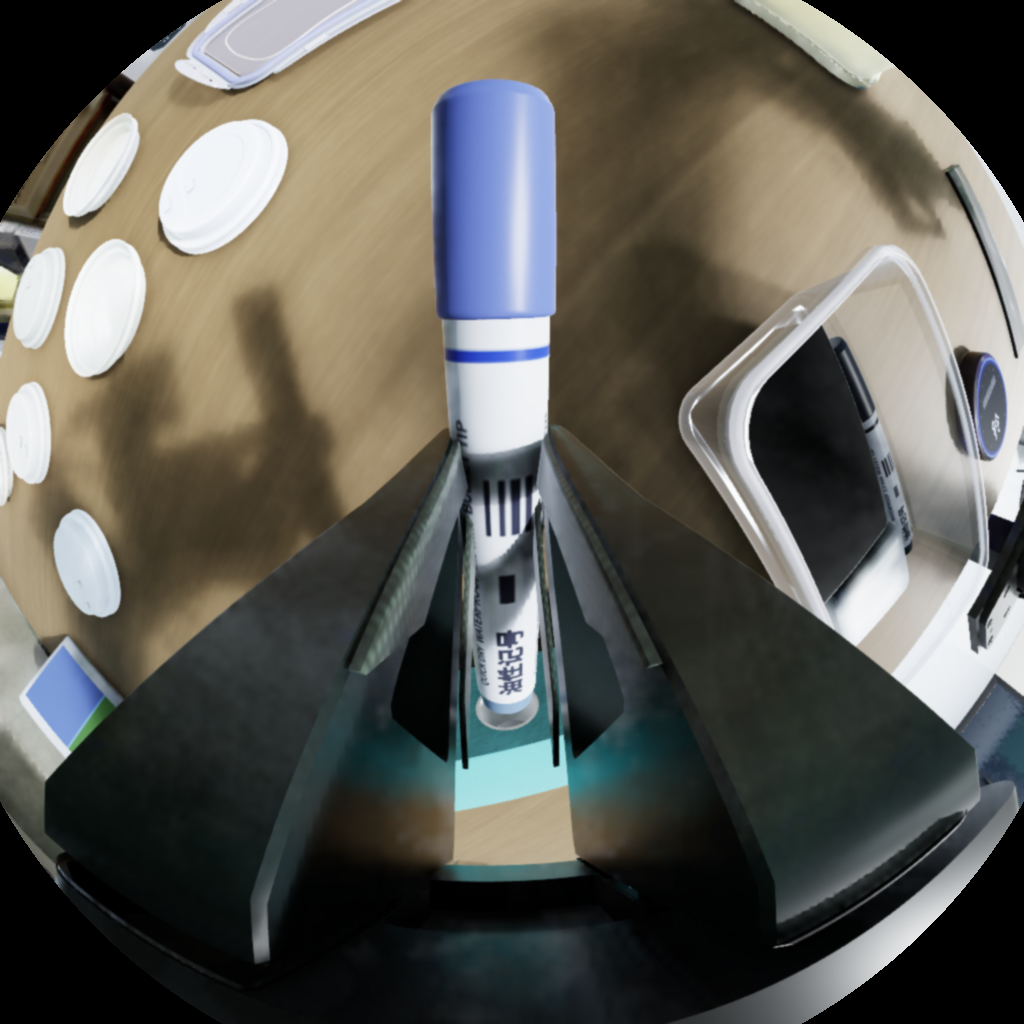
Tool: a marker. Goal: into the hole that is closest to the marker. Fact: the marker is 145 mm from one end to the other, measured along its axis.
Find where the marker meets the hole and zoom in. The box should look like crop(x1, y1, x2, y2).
crop(360, 550, 630, 820)
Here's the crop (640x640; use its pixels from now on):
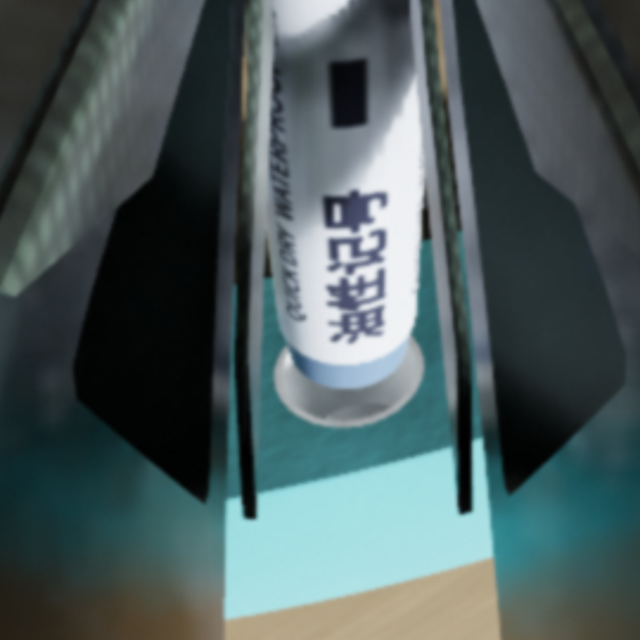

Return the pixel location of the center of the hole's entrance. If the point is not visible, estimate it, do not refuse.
(348, 369)

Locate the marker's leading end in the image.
(348, 347)

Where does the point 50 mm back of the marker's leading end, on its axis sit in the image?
(336, 62)

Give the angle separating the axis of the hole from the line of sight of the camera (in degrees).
32°

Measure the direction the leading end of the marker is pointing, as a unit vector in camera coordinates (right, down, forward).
[0.01, 0.85, 0.52]

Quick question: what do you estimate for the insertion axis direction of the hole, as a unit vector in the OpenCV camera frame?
[0.10, 0.86, 0.51]

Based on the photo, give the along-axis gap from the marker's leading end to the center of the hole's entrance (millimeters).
10.5 mm

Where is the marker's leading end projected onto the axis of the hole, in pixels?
(340, 329)

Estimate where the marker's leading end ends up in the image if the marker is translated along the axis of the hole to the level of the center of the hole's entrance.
(356, 387)

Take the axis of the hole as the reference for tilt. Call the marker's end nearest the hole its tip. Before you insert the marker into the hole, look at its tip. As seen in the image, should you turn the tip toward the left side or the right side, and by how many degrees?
The right side, 5 degrees

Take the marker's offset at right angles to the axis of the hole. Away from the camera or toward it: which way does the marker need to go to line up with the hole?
away

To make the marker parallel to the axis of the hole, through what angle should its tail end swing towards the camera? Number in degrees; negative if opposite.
-2
